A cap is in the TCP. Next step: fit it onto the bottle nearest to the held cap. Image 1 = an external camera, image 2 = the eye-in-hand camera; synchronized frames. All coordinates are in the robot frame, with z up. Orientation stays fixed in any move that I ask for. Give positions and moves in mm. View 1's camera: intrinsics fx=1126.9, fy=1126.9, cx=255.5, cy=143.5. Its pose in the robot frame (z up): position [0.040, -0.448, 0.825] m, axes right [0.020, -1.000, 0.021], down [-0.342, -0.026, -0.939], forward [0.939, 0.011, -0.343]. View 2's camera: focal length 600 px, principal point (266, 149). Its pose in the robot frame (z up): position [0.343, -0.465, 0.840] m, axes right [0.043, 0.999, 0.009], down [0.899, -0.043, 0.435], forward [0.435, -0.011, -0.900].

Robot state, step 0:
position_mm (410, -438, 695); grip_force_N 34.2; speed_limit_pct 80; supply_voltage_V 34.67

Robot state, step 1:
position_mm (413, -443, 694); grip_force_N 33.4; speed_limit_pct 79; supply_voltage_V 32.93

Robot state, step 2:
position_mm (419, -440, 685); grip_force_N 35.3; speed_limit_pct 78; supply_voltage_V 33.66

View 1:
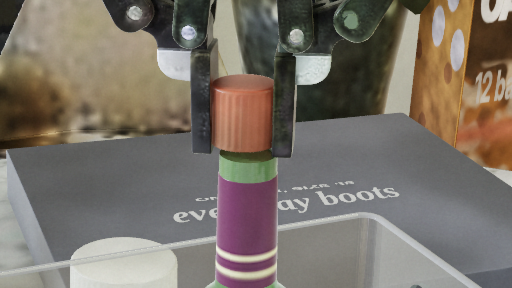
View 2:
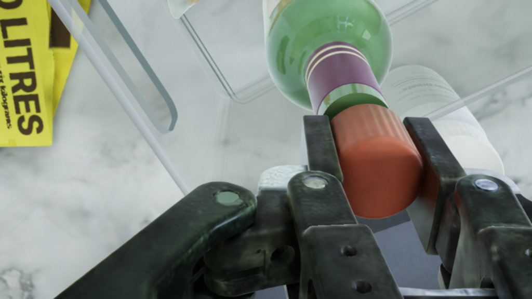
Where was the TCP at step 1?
(413, -443, 694)
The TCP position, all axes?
(419, -440, 685)
